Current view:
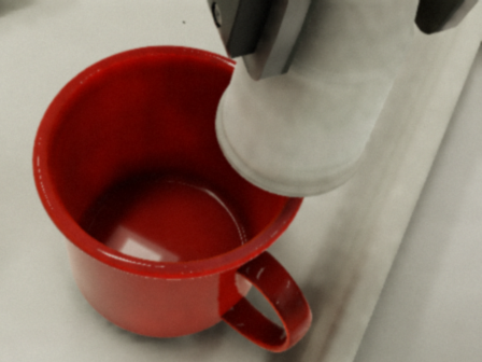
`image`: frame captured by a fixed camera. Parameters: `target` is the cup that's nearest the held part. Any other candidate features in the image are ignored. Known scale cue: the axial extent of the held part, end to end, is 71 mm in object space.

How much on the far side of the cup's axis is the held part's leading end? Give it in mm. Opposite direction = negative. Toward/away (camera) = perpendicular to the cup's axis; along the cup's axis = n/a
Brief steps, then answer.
Bottom at (292, 128), cup at (172, 147)
Gap along the axis ≈ 26.2 mm
Pushed straight in, it lands at (274, 175)
Its miss has a component of 3.7 px closer to the camera
Scale that way ≈ 2.54 px/mm
Offset = 3.7 / 2.54 = 1.5 mm
Answer: -1.5
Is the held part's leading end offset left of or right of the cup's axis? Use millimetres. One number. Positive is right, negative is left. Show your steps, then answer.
Bottom at (292, 128), cup at (172, 147)
Gap along the axis ≈ 26.2 mm
Pushed straight in, it lands at (274, 175)
Its miss has a component of 106.1 px right
Scale that way ≈ 3.03 px/mm
Offset = 106.1 / 3.03 = 35.0 mm
Answer: 35.0
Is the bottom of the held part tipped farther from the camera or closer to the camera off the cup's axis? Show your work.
If it were straight, the held part would be seen about 38° from end-on
It's seen about 35° from end-on
Its back end leans 38 - 35 = 3° closer to the camera, so its bottom points farther from the camera
Answer: farther
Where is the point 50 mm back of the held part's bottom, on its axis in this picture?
(336, 10)
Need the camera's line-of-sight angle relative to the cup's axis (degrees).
34°
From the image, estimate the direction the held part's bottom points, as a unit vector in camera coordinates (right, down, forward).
[-0.08, 0.43, 0.90]
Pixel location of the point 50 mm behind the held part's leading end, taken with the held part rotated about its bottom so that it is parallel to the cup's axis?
(339, 1)
